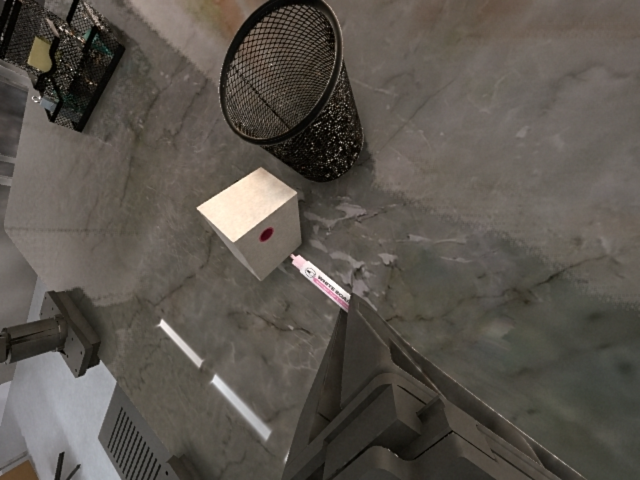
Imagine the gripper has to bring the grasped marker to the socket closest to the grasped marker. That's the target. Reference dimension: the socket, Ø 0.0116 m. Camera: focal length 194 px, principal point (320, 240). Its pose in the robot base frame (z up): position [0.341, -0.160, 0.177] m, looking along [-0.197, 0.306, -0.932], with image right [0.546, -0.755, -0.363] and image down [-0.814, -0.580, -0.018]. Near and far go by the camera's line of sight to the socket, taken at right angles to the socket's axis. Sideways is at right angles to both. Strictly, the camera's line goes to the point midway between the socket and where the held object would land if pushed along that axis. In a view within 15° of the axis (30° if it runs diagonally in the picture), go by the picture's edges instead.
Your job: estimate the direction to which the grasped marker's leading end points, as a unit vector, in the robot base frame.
[0.00, 1.00, 0.02]
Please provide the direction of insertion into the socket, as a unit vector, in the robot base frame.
[0.00, 1.00, 0.00]
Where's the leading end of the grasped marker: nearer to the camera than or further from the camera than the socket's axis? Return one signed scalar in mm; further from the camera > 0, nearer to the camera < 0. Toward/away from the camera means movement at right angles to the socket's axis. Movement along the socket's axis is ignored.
+2
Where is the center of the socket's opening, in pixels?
(266, 234)
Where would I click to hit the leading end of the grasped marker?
(290, 254)
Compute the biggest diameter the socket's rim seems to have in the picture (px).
15 px
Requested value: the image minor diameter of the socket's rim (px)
8 px
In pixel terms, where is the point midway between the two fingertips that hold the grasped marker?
(354, 303)
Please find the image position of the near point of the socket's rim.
(263, 232)
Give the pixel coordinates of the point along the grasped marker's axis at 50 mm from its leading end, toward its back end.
(343, 299)
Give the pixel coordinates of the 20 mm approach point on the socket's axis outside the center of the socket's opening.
(284, 249)
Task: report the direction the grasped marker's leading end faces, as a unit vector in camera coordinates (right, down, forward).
[-0.76, -0.58, 0.29]
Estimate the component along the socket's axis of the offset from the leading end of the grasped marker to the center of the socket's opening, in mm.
25 mm
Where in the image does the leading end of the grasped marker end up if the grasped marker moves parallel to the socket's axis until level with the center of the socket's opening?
(267, 235)
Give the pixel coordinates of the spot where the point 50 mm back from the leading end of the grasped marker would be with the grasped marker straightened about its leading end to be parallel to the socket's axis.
(342, 299)
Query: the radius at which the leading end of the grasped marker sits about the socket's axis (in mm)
2 mm
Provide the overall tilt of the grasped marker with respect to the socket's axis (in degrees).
1°
